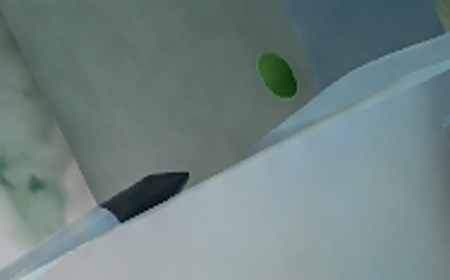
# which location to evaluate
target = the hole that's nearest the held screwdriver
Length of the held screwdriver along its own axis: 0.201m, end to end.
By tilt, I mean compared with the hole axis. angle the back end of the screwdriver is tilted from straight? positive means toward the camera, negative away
+10.4°

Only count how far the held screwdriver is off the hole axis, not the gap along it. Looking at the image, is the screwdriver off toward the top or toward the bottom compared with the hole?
It's off toward the bottom of the image.
